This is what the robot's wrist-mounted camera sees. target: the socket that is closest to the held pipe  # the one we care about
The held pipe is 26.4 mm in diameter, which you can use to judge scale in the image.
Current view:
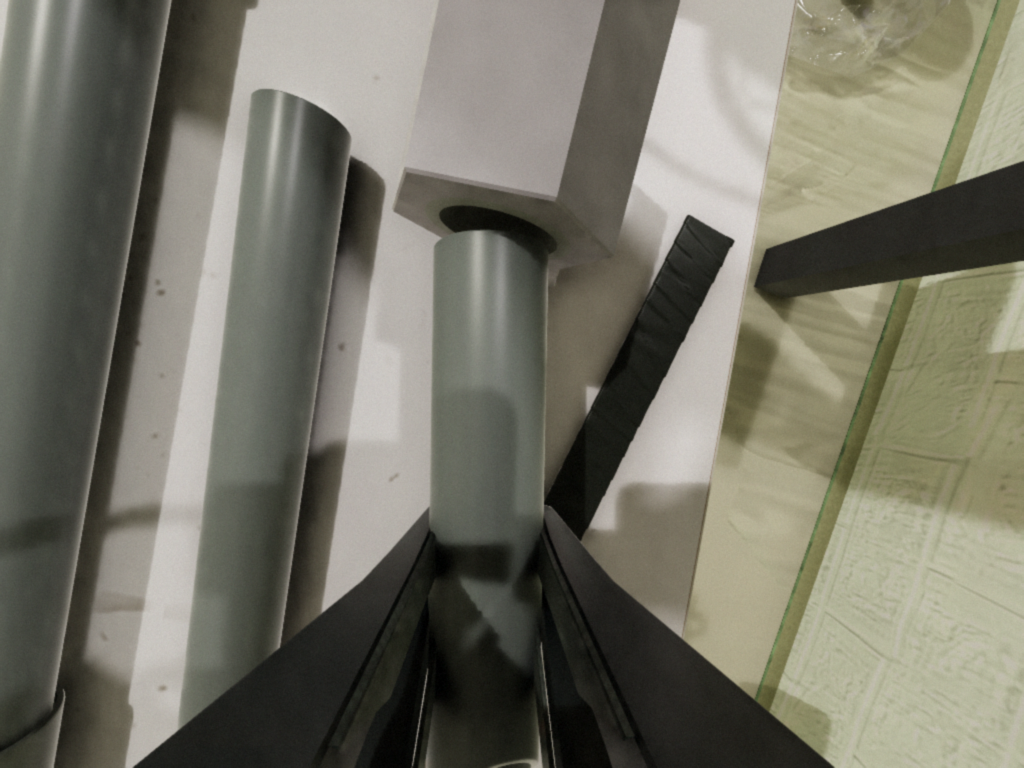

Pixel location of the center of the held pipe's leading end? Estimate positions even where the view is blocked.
[491, 252]
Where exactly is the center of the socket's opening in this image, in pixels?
[498, 233]
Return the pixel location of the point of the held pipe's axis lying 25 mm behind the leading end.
[489, 360]
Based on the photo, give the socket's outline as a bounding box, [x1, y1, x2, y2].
[439, 205, 557, 255]
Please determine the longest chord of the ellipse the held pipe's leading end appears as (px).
115
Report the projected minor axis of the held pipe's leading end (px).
41
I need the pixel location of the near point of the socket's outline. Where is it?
[504, 212]
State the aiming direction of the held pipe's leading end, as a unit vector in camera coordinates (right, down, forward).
[0.02, -1.00, -0.01]
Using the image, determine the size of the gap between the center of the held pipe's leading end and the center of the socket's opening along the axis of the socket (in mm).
4
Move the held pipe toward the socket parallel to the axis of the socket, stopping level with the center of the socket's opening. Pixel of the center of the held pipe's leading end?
[495, 233]
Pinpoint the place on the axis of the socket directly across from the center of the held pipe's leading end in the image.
[494, 253]
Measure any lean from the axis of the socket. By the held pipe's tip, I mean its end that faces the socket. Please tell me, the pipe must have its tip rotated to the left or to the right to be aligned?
To the right.
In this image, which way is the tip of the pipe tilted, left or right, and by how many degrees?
Left, 12.0 degrees
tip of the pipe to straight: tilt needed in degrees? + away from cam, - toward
-5.7°
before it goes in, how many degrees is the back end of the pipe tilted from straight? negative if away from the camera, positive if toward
+5.7°
